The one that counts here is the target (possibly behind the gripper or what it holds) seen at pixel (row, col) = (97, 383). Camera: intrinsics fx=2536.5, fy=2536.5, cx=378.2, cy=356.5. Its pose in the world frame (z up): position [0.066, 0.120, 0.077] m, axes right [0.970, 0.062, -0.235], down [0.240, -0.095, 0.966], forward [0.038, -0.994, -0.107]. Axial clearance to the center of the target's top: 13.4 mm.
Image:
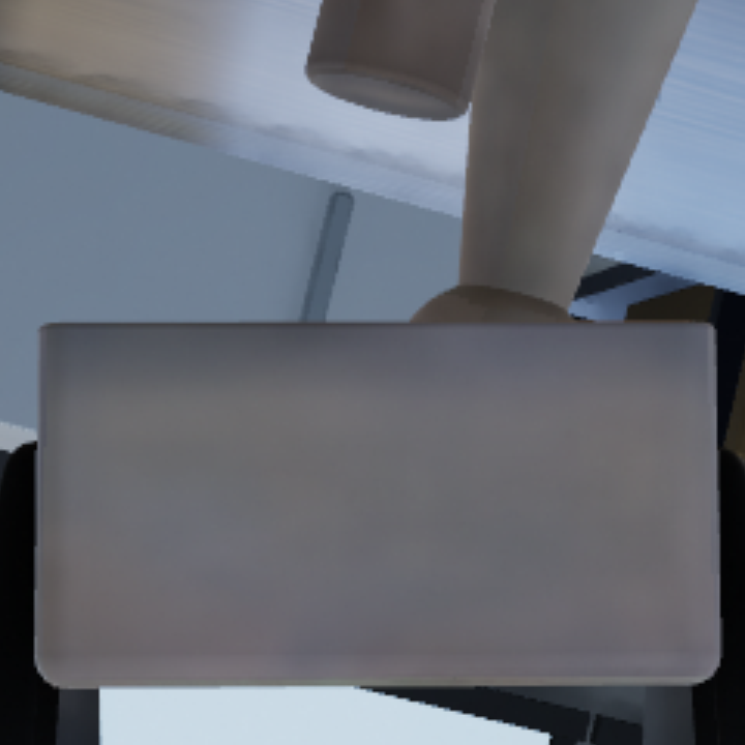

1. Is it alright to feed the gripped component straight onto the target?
Not yet. Swing the gripped component's rear end 14° left, pivoting on its leading end. Move the gripped component 2.6 mm left and 4.5 mm away from the camera. Then slide it straight on.
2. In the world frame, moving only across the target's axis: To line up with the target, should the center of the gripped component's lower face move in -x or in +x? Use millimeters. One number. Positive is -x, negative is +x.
2.5
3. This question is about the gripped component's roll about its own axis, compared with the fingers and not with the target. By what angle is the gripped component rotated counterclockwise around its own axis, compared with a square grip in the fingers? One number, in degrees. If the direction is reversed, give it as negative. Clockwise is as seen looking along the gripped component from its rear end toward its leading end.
-1
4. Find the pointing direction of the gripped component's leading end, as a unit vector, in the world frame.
[-0.24, 0.00, -0.97]
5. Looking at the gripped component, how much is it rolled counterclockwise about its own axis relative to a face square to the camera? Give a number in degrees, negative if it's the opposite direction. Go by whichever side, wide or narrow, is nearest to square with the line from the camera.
-1
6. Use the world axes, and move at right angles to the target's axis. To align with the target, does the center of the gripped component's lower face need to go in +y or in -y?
-y
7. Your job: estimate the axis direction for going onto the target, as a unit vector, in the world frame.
[0.00, 0.00, -1.00]
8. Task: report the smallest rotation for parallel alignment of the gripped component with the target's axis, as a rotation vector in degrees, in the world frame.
[0, -14, 0]
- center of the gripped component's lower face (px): (374, 353)
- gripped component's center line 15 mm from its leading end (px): (375, 662)
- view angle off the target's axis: 78°
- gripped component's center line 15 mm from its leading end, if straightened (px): (300, 653)
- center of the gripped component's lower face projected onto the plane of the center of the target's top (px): (437, 91)
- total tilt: 14°
